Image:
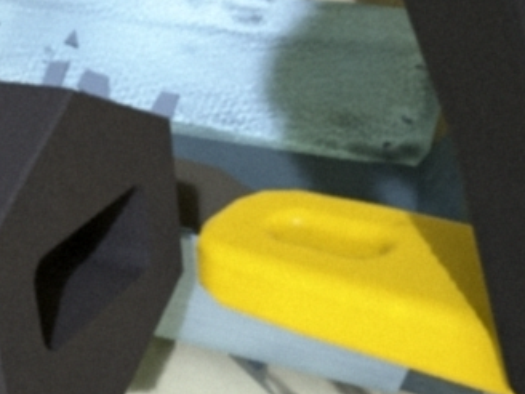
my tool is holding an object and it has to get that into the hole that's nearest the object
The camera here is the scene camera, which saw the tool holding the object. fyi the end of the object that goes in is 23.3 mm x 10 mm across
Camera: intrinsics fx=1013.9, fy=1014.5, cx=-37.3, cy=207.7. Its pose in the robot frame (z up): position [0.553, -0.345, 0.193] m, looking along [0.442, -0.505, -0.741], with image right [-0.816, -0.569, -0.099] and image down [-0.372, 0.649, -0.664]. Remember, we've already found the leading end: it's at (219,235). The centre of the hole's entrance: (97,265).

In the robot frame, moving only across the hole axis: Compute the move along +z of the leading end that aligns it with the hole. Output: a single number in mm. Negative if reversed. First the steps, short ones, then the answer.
Move toward the bottom of the picture ≈ 8.0 mm, along [-0.19, 0.75, -0.63]
Move to the far side ≈ -16.5 mm, along [-0.22, -0.66, -0.72]
z: 8.0 × -0.63 + -16.5 × -0.72 = 6.8 mm
Answer: 6.8
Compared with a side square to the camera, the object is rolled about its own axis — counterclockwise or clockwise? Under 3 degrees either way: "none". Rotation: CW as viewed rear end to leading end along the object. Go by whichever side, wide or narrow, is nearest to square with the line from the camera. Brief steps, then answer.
Across its leading end, its midline runs from (217,206) to (221,263)
Square to the camera, that would run from (227,204) to (210,266)
So it's rolled about 33° counterclockwise
Answer: counterclockwise
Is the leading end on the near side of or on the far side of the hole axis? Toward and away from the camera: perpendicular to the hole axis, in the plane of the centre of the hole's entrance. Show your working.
Leading end at (219,235), hole at (97,265)
Gap along the axis ≈ 9.5 mm
Pushed straight in, it lands at (163,224)
Its miss has a component of 56.4 px to the far side
Scale that way ≈ 3.41 px/mm
Offset = 56.4 / 3.41 = 16.5 mm
Answer: far side
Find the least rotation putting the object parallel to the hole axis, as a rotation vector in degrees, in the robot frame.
[2, -2, 6]
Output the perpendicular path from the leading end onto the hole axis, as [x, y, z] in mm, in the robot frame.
[2.1, 16.9, 6.9]
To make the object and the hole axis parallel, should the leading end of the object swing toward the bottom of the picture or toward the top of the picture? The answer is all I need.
down
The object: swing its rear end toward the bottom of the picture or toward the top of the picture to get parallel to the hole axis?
up
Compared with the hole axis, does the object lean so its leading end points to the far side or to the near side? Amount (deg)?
5 degrees to the far side
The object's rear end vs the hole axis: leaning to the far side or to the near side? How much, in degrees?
5 degrees to the near side
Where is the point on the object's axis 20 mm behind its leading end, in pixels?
(345,268)
